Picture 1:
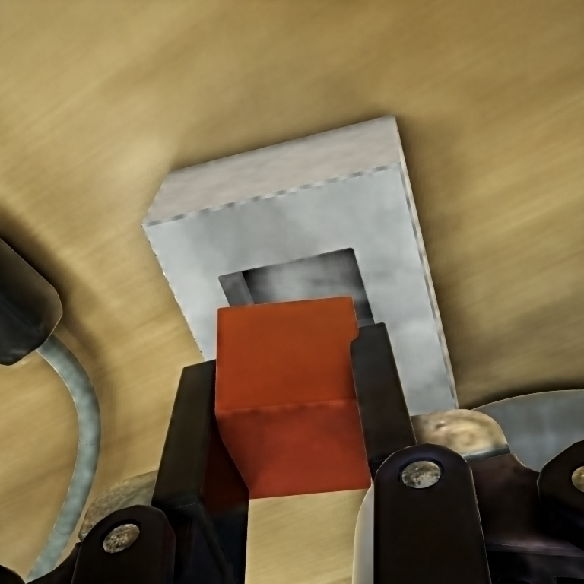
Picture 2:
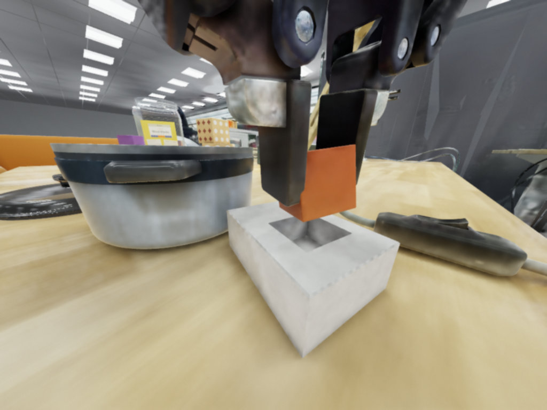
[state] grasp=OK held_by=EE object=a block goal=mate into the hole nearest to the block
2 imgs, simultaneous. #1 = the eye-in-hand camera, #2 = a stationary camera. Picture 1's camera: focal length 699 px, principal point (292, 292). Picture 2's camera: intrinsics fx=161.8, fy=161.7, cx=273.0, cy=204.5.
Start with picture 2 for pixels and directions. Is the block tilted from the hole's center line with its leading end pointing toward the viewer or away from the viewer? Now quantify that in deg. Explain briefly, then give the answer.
If it were straight, the block would be seen about 71° from end-on
It's seen about 72° from end-on
Its tail end leans 72 - 71 = 1° away from the viewer, so its leading end points toward the viewer
Answer: 1° toward
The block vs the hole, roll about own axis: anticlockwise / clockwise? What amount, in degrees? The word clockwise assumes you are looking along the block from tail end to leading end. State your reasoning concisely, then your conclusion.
Across its leading end, its midline runs from (289, 214) to (336, 202)
Matched to the hole, that would run from (292, 215) to (331, 201)
So it's rolled about 13° clockwise
Answer: 13° clockwise
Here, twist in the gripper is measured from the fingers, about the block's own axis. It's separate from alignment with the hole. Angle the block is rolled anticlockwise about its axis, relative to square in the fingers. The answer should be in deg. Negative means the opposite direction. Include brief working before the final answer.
Across its leading end, its midline runs from (289, 214) to (336, 202)
Square in the fingers, that would run from (291, 215) to (332, 201)
So it's rolled about 11° clockwise
Answer: -11
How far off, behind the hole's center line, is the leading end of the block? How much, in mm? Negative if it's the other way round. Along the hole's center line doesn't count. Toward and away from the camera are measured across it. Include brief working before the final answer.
Picture 2: leading end at (313, 207), hole at (307, 227)
Picture 1: leading end at (289, 348), hole at (303, 317)
Let g be the gap along the axis, d the offset away from picture 2's camera, and s the offset to the right in picture 2
s ≈ 1.8 mm
In picture 2 it looks 9.6 mm out along the axis: 0.89 g + 0.45 d - 0.01 s = 9.6
In picture 1 it looks -2.1 mm across the axis (right is positive): -0.43 d - 0.9 s = -2.1
Solving: g = 10.2 mm, d = 1.1 mm
Answer: 1.1
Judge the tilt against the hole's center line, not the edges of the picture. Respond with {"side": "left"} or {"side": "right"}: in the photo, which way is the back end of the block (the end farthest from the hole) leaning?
{"side": "left"}
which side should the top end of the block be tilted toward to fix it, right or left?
right
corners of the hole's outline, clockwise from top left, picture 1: (217, 276), (352, 246), (384, 357), (260, 379)
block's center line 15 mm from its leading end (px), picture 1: (294, 406)
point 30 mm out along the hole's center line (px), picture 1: (292, 419)
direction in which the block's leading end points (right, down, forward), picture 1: [-0.06, -0.65, 0.76]
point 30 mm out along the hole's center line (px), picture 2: (314, 164)
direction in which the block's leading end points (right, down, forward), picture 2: [0.14, 0.95, 0.26]
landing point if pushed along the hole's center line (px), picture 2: (311, 227)
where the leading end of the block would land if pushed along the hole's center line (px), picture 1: (293, 318)
